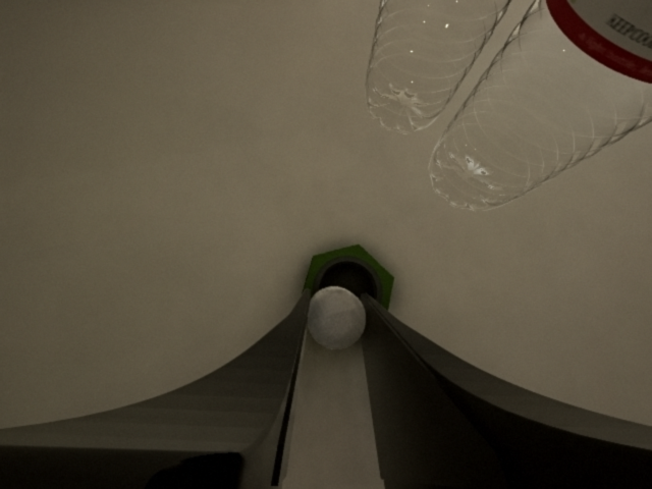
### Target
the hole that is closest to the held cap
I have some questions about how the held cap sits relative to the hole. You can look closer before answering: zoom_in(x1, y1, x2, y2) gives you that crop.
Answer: zoom_in(230, 220, 440, 430)
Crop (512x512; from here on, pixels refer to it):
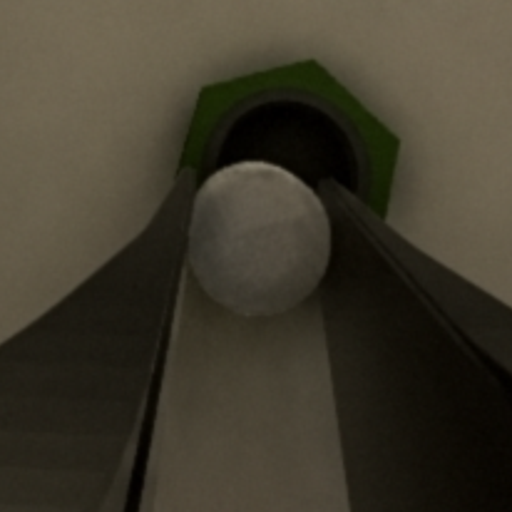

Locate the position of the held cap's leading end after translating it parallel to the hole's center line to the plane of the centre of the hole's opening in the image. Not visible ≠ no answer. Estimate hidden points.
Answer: (250, 227)

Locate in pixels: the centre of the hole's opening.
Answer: (286, 170)

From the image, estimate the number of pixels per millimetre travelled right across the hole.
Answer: 4.2

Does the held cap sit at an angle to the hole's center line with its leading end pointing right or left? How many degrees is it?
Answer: left, 3 degrees

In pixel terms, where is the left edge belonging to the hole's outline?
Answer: (214, 170)

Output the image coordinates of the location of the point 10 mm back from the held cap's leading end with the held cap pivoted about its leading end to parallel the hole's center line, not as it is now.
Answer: (255, 228)

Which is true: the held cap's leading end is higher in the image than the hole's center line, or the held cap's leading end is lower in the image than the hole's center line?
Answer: lower

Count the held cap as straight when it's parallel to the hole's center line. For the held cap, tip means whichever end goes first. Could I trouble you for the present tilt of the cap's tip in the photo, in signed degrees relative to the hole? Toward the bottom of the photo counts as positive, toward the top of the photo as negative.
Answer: -11°

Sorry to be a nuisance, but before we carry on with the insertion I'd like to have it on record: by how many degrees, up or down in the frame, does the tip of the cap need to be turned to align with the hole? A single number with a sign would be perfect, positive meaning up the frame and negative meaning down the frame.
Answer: -11°

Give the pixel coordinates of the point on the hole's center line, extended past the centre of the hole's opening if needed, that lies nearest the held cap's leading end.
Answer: (291, 166)

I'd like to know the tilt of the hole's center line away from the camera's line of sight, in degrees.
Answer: 8 degrees

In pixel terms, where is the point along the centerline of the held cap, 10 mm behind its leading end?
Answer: (258, 238)

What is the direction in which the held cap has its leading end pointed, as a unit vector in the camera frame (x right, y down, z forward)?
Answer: [-0.07, 0.09, 0.99]

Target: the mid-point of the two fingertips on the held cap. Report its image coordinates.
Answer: (250, 185)

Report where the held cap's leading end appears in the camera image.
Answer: (253, 228)
